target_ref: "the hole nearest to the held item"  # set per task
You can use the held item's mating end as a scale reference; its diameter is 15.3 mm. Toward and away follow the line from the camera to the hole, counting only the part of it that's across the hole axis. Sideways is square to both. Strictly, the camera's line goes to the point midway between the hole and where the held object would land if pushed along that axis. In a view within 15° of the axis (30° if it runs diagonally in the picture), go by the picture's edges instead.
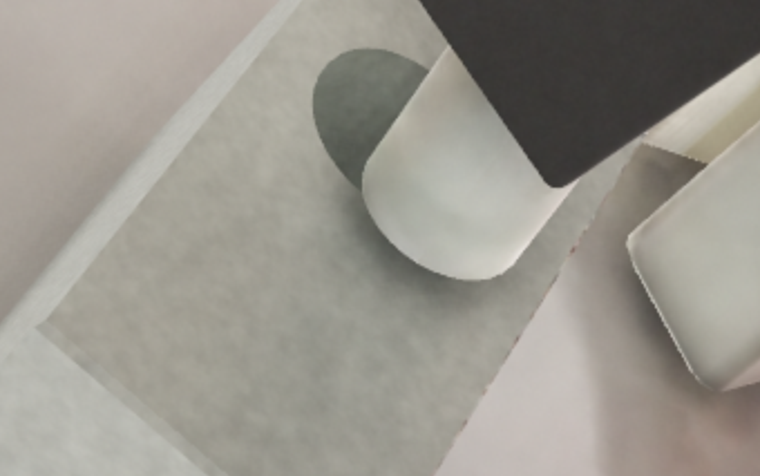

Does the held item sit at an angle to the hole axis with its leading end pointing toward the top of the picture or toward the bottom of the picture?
down
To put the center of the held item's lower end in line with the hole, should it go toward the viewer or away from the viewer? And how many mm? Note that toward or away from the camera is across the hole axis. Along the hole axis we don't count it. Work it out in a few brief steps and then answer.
Leading end at (434, 220), hole at (399, 132)
Gap along the axis ≈ 1.0 mm
Pushed straight in, it lands at (427, 226)
Its miss has a component of 44.2 px toward the viewer
Scale that way ≈ 7.99 px/mm
Offset = 44.2 / 7.99 = 5.5 mm
Answer: away, 5.5 mm
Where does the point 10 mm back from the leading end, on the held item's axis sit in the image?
(488, 147)
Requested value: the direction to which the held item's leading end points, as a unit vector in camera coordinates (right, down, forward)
[-0.44, 0.62, 0.65]
